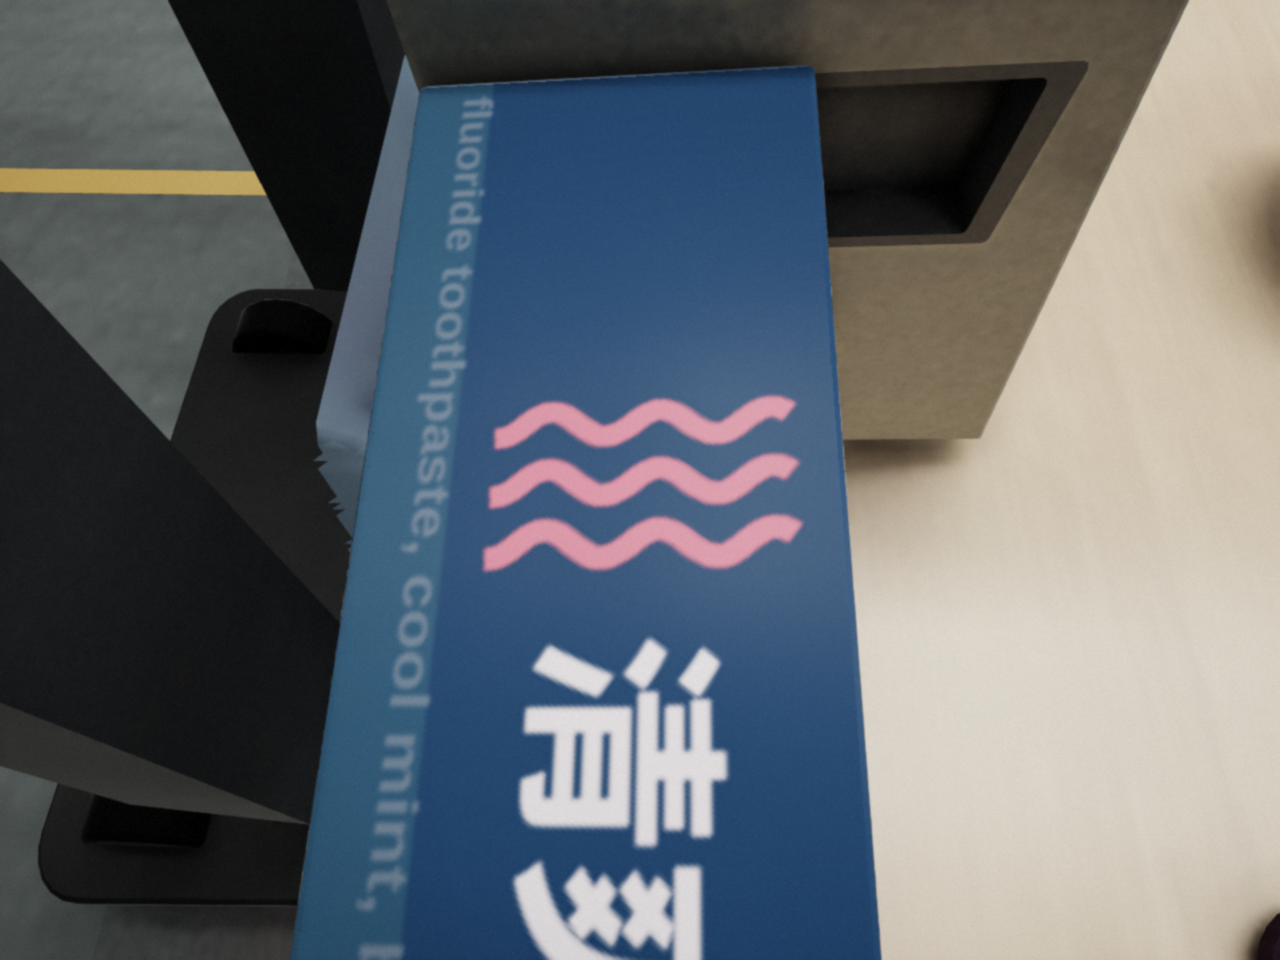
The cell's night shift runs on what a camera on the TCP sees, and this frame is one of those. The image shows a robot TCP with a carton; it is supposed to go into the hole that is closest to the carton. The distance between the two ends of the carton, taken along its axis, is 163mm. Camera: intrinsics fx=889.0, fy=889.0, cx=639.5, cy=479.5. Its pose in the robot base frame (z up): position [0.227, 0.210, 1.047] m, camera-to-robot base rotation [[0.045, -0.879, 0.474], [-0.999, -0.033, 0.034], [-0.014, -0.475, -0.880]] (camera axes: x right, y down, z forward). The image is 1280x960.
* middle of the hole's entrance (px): [821, 169]
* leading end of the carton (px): [609, 152]
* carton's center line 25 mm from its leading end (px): [601, 295]
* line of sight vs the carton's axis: 46°
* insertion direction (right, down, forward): [0.05, -0.88, 0.47]
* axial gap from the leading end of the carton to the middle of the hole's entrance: 3 mm
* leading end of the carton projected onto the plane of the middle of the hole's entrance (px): [610, 136]
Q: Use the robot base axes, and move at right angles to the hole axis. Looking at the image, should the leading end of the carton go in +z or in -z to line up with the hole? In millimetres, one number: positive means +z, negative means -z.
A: -5
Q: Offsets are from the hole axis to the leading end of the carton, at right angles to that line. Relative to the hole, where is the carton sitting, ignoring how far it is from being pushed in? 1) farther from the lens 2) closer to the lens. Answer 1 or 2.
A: 2
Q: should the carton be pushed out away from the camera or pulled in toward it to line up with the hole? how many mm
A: pushed out away from the camera, 7 mm
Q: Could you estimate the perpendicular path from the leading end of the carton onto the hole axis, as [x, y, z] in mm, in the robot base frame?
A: [0.0, -31.7, -5.4]
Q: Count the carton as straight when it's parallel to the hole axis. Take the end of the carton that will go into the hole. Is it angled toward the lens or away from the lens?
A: Toward the lens
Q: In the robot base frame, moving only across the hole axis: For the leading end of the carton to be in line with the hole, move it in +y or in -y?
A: -y
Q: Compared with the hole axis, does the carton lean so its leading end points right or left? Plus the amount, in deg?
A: 1° left
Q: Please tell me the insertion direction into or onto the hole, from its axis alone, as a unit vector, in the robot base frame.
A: [1.00, 0.00, 0.00]
